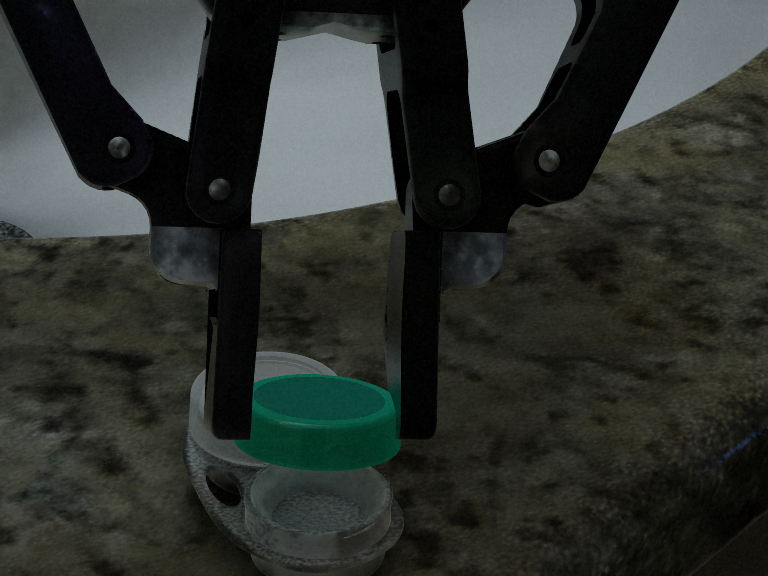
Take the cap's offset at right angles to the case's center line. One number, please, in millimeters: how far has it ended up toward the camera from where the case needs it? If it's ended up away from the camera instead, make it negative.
-1.7 mm
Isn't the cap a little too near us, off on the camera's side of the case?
No
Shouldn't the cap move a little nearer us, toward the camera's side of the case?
Yes
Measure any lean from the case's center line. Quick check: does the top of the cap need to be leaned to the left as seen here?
Yes.
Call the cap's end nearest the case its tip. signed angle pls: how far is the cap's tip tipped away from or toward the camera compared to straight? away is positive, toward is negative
-12°
